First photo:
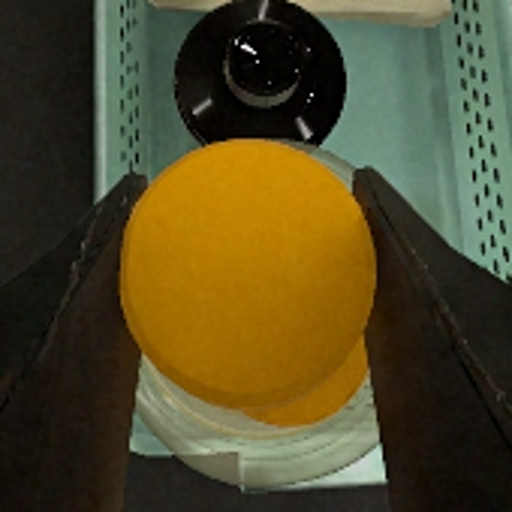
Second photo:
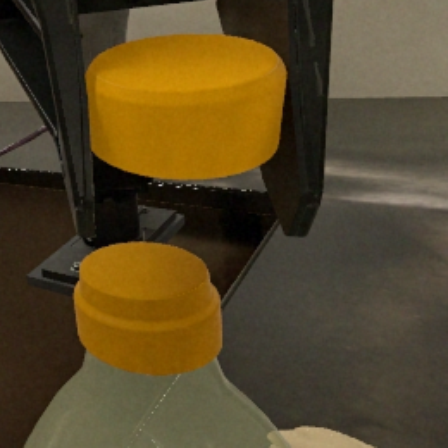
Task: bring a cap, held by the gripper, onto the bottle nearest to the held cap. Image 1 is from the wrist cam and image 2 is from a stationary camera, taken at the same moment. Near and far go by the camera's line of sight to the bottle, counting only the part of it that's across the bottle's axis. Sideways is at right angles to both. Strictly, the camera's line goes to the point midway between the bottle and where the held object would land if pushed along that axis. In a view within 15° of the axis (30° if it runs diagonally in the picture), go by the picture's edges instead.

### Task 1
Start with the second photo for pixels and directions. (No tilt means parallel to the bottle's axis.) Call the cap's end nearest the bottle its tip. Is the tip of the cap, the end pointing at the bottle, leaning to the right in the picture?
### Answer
No
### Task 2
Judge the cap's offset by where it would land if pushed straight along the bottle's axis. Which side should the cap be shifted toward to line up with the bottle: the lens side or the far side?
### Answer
the far side
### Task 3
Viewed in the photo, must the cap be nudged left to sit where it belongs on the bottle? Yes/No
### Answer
Yes
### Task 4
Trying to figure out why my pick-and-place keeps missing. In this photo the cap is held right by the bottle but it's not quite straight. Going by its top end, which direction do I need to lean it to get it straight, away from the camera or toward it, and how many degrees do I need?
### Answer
Away from the camera, 11°
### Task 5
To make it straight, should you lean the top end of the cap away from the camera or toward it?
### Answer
away
